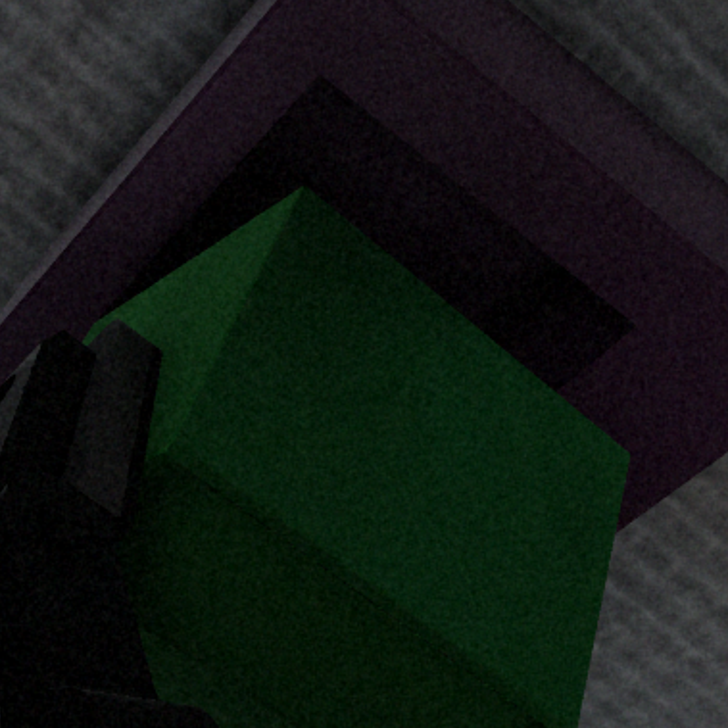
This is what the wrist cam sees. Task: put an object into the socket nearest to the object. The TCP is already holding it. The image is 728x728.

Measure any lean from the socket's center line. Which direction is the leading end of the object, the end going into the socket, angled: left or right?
right
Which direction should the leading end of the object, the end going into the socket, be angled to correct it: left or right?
left
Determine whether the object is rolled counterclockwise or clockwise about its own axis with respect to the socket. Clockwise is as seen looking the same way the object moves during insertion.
clockwise
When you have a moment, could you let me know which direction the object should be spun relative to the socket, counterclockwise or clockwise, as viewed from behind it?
Counterclockwise
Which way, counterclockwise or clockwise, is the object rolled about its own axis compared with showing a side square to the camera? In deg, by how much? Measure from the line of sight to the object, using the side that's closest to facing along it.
clockwise, 26°
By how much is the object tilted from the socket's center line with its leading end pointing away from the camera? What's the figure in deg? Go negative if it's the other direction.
-19
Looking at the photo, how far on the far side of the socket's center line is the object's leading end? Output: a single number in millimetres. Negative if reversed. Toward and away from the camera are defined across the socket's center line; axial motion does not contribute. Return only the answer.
+1
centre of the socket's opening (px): [358, 322]
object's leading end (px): [345, 384]
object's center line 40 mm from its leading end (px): [236, 648]
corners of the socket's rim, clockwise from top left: [319, 73], [637, 325], [389, 528], [97, 319]
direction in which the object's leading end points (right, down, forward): [0.31, -0.64, 0.70]
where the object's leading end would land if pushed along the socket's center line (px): [359, 325]
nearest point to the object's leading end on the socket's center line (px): [343, 381]
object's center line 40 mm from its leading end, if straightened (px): [292, 605]
